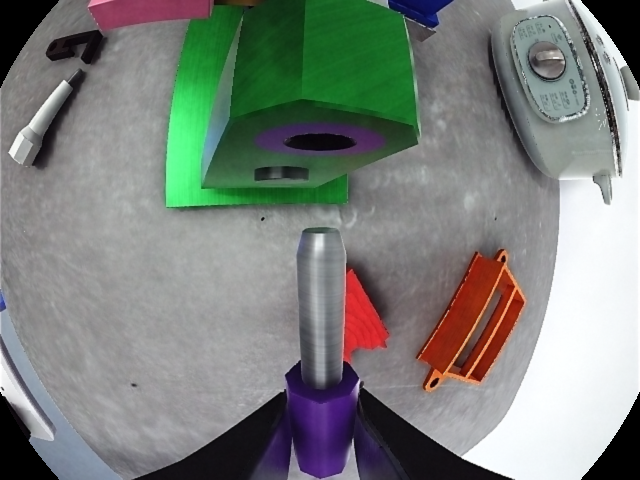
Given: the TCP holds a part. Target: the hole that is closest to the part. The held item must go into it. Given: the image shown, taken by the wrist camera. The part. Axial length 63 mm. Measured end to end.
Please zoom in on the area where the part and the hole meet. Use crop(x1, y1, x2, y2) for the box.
crop(120, 80, 430, 390)
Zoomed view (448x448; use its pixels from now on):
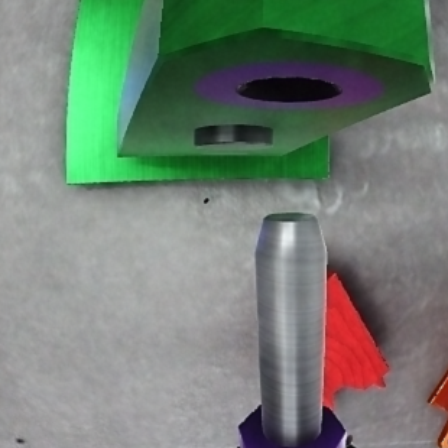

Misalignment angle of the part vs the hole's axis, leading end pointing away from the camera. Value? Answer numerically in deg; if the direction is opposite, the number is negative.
0

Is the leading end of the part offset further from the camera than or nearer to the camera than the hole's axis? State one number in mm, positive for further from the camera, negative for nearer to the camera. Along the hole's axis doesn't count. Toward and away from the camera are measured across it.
4.6

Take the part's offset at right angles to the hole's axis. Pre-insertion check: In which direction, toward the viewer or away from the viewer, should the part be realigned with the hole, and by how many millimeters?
Toward the viewer, 4.6 mm
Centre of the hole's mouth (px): (288, 90)
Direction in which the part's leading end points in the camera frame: [-0.01, -0.99, -0.16]
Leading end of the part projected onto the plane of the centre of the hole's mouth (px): (289, 99)
